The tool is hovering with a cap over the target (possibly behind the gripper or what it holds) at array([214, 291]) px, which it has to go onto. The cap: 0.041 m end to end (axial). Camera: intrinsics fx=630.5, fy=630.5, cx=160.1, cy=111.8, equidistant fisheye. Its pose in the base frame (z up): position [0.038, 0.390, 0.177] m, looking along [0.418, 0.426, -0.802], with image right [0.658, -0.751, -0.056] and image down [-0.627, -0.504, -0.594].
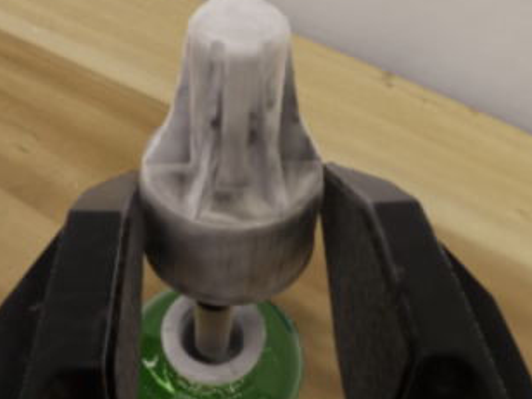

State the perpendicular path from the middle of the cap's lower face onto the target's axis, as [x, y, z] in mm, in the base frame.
[-7.2, -3.1, 0.0]

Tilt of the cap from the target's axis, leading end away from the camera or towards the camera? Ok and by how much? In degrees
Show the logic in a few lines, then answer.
Leading end at [228, 234]
30 mm back along its center line: [236, 87]
If it were straight, that would be at [236, 128]
The difference has a component of 44.9 px away from the camera
At about 6.35 px/mm, that's 44.9 / 6.35 = 7.1 mm
Its tail end leans asin(7.1 / 30) = 14° that way, so its leading end points towards the camera
Answer: Towards, 14 deg

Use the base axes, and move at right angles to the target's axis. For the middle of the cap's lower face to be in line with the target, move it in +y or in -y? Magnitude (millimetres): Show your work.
Move right ≈ -1.5 mm, along [0.57, -0.82, 0.00]
Move away from the camera ≈ -7.7 mm, along [0.82, 0.57, 0.00]
y: -1.5 × -0.82 + -7.7 × 0.57 = -3.2 mm
Answer: -y, 3.2 mm

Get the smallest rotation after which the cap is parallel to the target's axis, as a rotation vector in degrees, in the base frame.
[8, -11, 0]

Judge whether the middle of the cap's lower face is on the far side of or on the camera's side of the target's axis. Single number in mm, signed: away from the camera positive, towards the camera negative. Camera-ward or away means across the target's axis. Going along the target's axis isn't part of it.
7.7

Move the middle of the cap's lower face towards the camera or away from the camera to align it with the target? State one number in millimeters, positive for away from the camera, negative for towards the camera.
-7.7

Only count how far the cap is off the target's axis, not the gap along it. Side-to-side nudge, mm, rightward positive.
-1.5 mm

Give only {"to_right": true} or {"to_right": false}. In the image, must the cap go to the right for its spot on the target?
{"to_right": false}
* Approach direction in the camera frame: [0.06, 0.59, 0.80]
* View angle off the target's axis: 20 deg
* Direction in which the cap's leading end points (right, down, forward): [0.04, 0.77, 0.64]
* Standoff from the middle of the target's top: 6.4 mm
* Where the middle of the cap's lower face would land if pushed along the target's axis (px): [226, 250]
